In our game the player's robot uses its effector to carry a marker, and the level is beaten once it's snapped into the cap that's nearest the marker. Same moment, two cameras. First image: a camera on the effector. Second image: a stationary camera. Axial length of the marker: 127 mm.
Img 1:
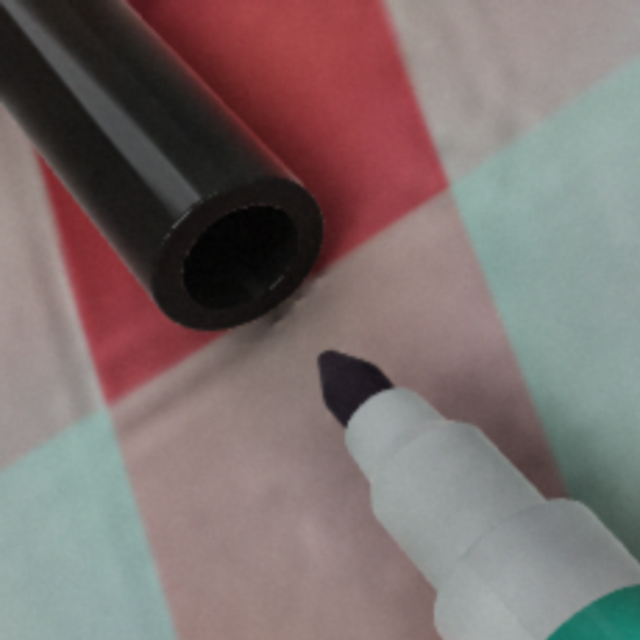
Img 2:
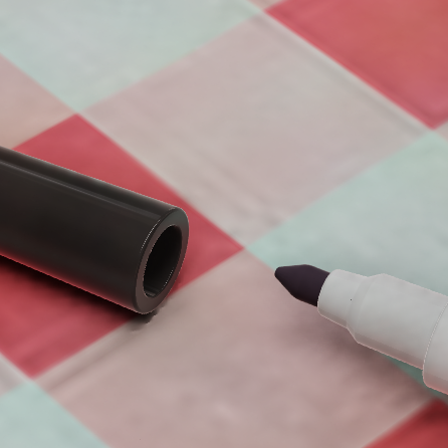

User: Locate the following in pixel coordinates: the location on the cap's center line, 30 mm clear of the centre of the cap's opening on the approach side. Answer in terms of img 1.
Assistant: (434, 481)

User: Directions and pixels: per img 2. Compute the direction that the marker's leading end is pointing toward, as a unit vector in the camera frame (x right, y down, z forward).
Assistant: [-0.91, -0.36, 0.21]

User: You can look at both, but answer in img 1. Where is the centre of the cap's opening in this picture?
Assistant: (242, 258)

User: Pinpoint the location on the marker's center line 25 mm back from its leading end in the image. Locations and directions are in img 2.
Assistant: (435, 333)

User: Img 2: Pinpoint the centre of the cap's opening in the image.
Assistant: (162, 261)

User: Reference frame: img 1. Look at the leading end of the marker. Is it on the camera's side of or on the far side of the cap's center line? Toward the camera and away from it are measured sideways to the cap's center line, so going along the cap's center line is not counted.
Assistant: Camera's side

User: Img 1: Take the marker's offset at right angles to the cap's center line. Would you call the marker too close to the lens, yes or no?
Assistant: Yes

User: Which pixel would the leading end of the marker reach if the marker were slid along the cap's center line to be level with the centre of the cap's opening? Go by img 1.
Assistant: (212, 226)

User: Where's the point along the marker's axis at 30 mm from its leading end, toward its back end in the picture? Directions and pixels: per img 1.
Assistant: (542, 602)

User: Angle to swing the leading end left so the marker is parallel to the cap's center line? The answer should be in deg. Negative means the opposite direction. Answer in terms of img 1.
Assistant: -1

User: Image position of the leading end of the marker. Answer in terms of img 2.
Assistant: (276, 271)

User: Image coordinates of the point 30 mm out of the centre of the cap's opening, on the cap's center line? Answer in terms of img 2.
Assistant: (348, 333)

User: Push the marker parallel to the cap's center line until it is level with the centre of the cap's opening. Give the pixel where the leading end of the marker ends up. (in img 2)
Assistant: (166, 229)

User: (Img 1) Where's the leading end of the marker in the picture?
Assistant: (324, 355)

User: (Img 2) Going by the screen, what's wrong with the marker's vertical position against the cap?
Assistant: It's high

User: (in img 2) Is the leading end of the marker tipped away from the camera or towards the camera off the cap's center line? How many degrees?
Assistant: Towards, 1 deg

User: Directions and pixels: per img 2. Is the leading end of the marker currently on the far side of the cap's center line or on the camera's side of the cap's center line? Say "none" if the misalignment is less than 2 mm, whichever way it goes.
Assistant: Camera's side

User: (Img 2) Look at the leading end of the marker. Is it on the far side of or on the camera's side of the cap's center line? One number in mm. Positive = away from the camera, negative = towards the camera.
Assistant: -2.9
